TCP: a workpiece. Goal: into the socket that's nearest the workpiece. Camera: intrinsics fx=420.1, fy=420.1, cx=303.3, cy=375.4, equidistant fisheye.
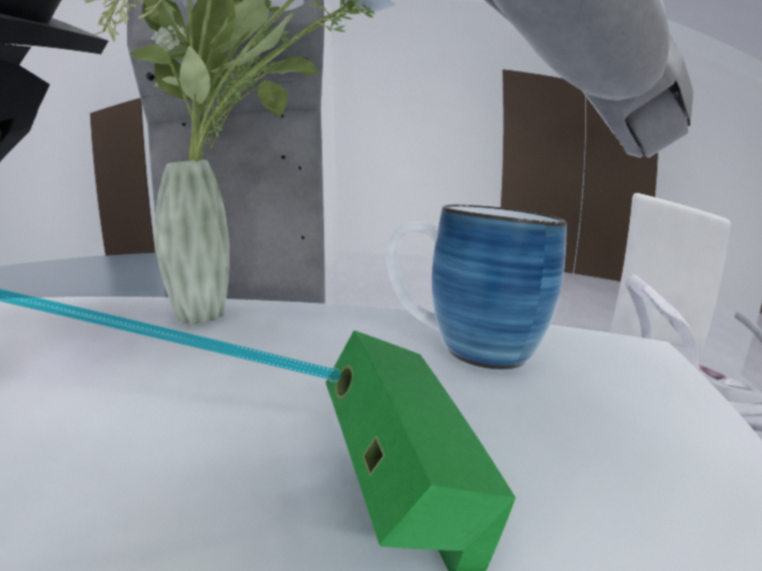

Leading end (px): [339, 376]
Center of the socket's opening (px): [344, 381]
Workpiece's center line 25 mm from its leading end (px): [271, 359]
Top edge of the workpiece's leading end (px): [341, 370]
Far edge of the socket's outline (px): [338, 380]
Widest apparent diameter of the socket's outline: 29 px
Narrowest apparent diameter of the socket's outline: 12 px
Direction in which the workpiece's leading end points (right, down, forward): [0.92, 0.22, 0.31]
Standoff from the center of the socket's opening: 0.08 cm
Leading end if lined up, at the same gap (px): [342, 381]
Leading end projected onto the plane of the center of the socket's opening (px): [341, 376]

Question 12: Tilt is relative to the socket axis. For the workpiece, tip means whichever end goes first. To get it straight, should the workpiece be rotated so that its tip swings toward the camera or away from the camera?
Away from the camera

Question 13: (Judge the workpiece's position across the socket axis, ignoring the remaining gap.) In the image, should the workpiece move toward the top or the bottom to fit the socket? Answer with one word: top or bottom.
bottom

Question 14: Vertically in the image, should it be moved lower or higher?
Lower

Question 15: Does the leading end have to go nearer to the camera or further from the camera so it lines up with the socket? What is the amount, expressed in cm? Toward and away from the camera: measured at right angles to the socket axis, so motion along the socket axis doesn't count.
0.29 cm nearer

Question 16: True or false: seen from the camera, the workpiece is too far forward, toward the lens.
False

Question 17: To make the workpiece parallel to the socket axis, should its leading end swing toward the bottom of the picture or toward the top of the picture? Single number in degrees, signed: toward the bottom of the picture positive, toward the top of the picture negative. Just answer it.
3

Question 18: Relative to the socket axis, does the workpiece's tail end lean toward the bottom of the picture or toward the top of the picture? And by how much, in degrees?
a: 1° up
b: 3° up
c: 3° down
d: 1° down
c
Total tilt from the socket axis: 3°
